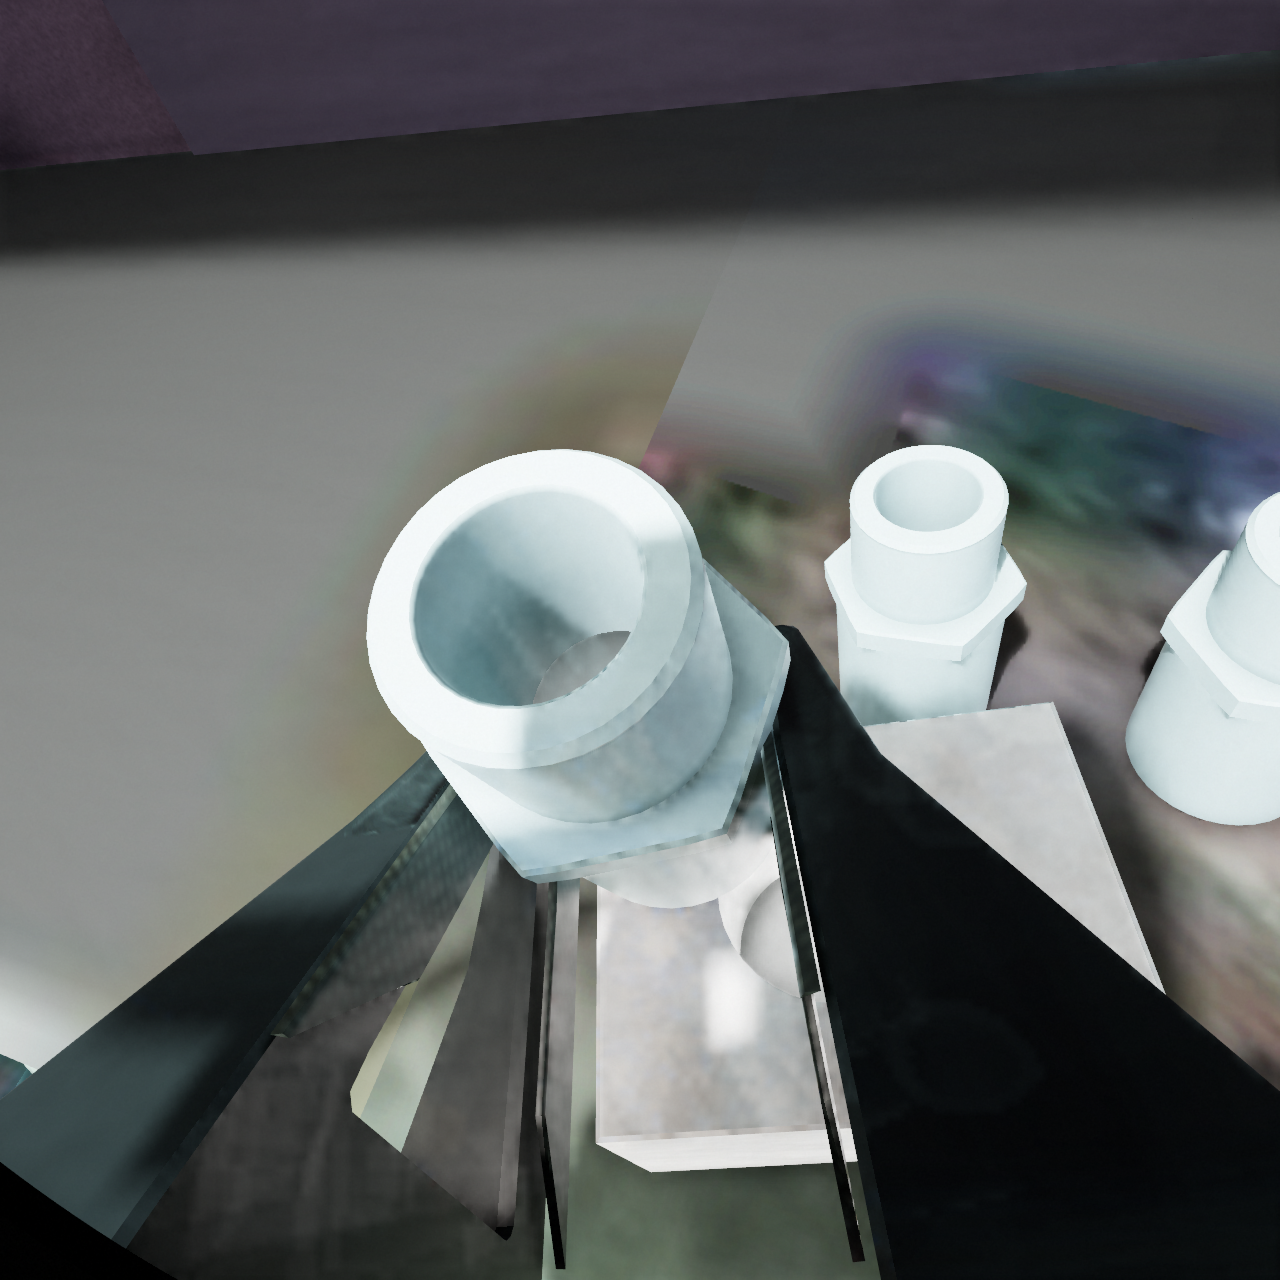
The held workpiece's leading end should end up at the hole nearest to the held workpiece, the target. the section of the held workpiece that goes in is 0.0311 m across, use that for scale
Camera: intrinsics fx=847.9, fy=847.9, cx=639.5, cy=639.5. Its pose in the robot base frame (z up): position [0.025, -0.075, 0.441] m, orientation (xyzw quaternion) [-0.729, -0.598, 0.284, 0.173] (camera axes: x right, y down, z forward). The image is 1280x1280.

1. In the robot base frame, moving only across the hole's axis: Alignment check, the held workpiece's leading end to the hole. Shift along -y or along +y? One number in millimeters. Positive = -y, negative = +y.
-18
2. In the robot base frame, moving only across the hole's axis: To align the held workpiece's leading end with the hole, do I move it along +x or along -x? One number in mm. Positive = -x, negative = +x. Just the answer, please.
-8
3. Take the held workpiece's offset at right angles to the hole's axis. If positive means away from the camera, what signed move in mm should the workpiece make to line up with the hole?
-9 mm
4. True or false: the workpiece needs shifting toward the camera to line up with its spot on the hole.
True
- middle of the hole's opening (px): (825, 889)
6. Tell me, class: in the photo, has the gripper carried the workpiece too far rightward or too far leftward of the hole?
It has carried it too far leftward.
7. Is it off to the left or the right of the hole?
left
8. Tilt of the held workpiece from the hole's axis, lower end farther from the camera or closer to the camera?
farther
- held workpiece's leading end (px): (671, 788)
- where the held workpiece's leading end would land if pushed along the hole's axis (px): (700, 863)
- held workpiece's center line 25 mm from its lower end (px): (632, 735)
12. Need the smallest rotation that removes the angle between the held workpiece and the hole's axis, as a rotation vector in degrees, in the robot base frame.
[-2, -14, 0]
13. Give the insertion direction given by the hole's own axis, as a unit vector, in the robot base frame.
[0.00, 0.00, -1.00]
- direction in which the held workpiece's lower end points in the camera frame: [0.20, 0.39, 0.90]
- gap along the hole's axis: 26 mm
